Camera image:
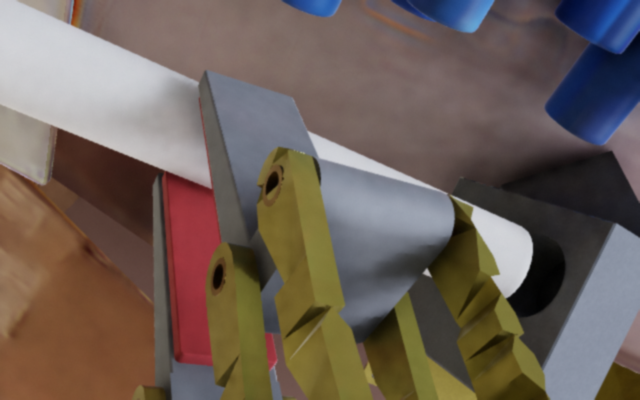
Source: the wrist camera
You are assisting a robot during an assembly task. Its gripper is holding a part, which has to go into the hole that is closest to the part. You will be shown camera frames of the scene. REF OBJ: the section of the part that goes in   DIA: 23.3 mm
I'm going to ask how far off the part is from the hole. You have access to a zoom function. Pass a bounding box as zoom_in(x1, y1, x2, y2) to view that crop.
zoom_in(450, 180, 590, 320)
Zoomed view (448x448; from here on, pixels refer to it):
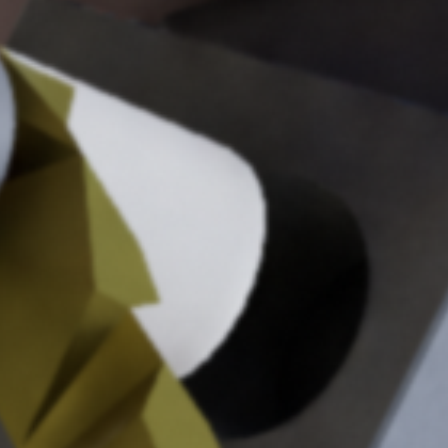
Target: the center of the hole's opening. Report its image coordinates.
(247, 304)
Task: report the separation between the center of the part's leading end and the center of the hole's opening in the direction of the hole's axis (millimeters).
8.5 mm
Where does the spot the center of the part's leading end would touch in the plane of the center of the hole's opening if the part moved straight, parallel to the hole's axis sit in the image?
(244, 300)
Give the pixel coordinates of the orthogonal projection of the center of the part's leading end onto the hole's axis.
(186, 272)
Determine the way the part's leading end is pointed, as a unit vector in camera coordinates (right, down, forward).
[0.89, 0.37, 0.28]
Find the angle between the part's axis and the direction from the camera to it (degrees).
57.0°
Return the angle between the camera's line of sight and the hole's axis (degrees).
44.4°
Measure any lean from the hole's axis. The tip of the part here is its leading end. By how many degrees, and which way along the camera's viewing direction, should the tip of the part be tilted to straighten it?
10.7° away from the camera
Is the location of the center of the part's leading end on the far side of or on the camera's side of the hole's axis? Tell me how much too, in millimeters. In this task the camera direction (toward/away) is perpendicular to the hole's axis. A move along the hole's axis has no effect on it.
far side, 0.6 mm
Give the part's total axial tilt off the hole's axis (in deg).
11.3°
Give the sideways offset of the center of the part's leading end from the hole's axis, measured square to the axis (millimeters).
0.6 mm
